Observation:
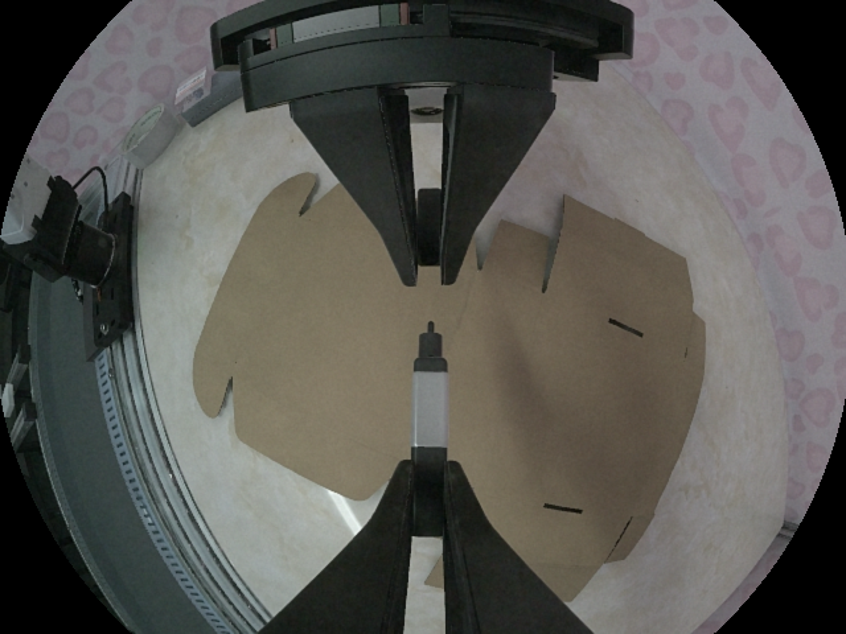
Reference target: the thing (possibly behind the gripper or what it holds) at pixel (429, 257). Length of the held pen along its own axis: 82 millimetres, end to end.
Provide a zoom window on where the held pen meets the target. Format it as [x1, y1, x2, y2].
[320, 210, 510, 400]
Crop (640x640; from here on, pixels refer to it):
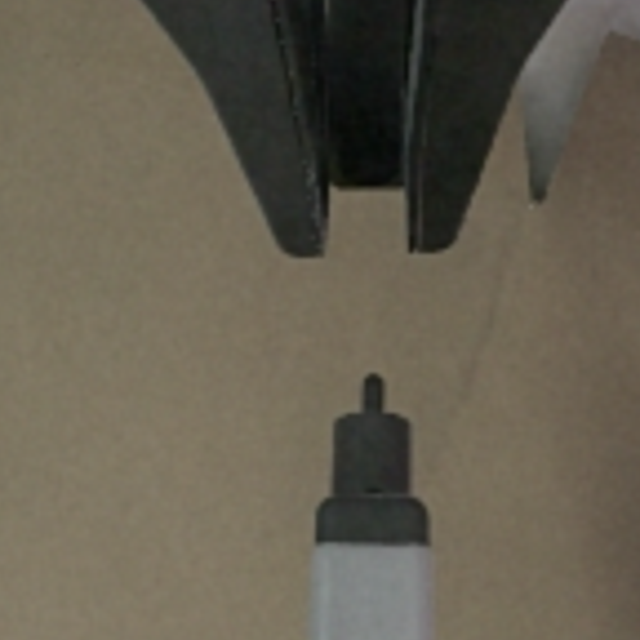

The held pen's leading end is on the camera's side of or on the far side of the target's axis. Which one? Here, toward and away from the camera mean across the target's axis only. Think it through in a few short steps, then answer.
Leading end at (373, 374), target at (368, 158)
Gap along the axis ≈ 27.6 mm
Pushed straight in, it lands at (374, 190)
Its miss has a component of 31.6 px away from the camera
Scale that way ≈ 4.6 px/mm
Offset = 31.6 / 4.6 = 6.9 mm
Answer: Far side

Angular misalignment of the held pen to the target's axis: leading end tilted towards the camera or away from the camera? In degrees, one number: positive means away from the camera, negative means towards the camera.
-1
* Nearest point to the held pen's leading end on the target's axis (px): (367, 347)
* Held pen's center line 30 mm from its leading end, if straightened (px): (371, 619)
